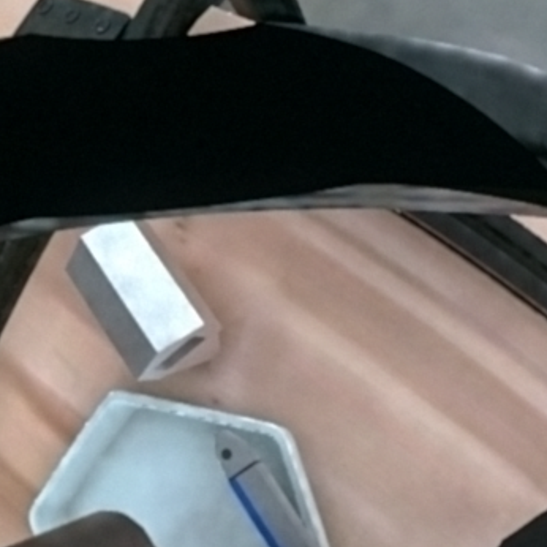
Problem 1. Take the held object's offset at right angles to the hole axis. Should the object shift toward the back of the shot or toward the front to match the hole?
Toward the front
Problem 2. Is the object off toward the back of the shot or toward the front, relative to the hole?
Toward the back
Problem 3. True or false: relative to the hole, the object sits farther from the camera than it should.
True
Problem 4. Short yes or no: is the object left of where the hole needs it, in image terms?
Yes
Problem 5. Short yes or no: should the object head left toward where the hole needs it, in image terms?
No
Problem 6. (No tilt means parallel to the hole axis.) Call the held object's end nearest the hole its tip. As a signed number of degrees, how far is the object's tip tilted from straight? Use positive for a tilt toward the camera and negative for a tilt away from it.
-5°
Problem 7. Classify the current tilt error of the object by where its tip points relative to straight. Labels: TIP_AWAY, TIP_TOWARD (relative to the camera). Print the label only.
TIP_AWAY
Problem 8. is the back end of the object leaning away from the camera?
no
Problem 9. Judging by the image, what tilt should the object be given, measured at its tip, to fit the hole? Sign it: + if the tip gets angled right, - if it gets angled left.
-3°
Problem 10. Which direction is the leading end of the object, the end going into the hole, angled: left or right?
right
